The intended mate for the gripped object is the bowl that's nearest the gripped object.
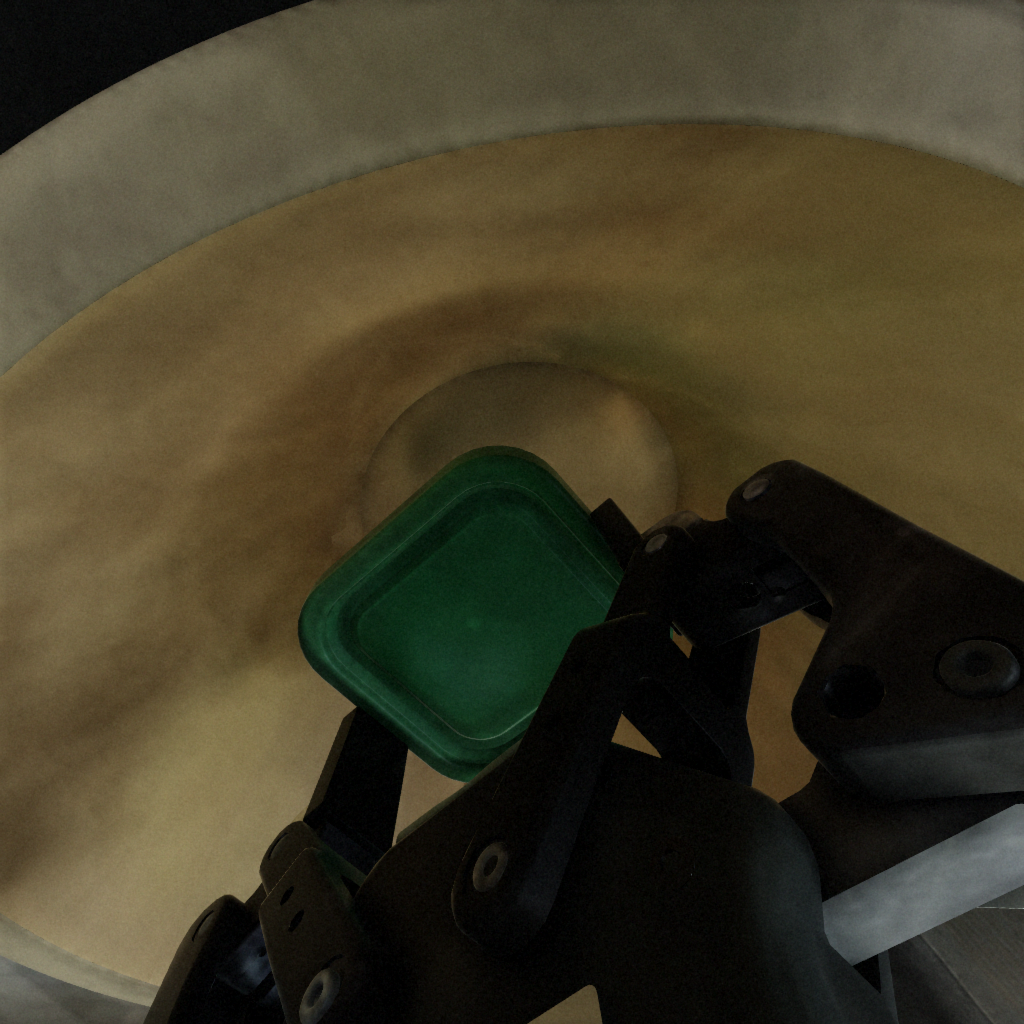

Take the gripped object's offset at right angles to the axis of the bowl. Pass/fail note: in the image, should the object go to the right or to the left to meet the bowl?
To the right
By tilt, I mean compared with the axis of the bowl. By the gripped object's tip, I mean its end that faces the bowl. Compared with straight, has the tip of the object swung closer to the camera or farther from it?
farther
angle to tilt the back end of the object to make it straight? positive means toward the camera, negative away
-15°
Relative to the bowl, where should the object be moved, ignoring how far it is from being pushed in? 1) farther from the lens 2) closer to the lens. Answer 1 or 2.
1
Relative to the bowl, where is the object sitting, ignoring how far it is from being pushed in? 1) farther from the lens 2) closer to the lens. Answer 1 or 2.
2
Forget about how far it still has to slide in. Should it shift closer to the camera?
No
